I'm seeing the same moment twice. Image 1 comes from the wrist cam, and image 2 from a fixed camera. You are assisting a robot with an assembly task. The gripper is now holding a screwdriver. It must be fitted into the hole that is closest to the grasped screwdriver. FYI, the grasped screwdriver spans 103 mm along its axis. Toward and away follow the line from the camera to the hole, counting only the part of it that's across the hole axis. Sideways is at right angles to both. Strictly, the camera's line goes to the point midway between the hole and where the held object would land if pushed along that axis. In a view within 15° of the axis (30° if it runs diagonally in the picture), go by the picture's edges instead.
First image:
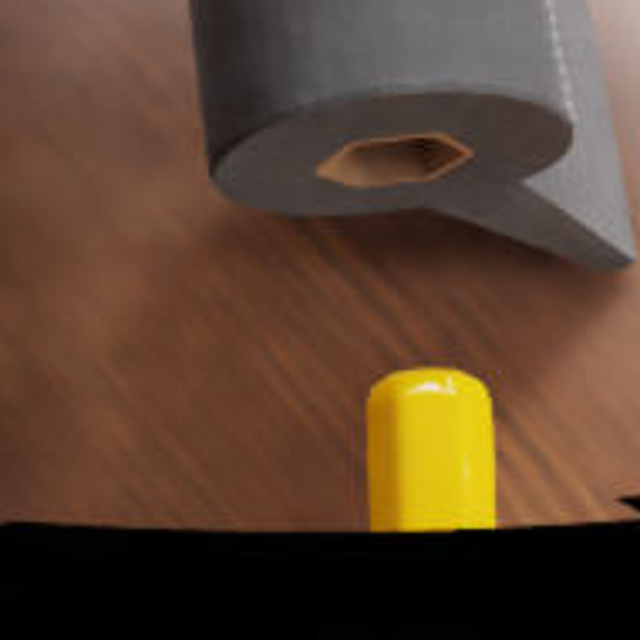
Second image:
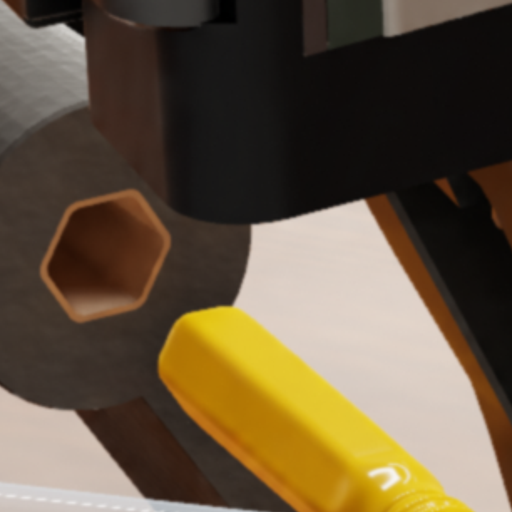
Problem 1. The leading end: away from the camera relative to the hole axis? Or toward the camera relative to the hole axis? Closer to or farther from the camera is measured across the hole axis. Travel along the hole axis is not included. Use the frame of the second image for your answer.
away
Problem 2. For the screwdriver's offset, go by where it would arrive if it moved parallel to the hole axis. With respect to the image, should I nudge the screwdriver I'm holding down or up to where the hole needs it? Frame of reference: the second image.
up
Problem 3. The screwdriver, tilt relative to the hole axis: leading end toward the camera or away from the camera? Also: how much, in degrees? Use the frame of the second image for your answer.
away, 6°
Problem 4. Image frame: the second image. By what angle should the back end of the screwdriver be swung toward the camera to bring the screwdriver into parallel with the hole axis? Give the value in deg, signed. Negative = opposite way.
-6
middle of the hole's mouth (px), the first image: (394, 161)
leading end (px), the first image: (427, 371)
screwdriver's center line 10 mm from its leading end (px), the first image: (432, 493)
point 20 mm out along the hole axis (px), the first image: (428, 399)
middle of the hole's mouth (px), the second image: (105, 256)
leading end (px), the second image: (202, 351)
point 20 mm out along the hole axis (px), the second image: (211, 334)
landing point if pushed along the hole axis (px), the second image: (111, 282)
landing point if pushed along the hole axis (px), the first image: (398, 171)
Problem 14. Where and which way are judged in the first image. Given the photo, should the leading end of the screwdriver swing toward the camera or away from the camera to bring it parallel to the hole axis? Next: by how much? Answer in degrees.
toward, 3°
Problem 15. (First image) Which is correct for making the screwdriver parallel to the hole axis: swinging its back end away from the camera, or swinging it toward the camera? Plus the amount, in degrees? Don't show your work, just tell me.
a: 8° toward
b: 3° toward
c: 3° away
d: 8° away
c
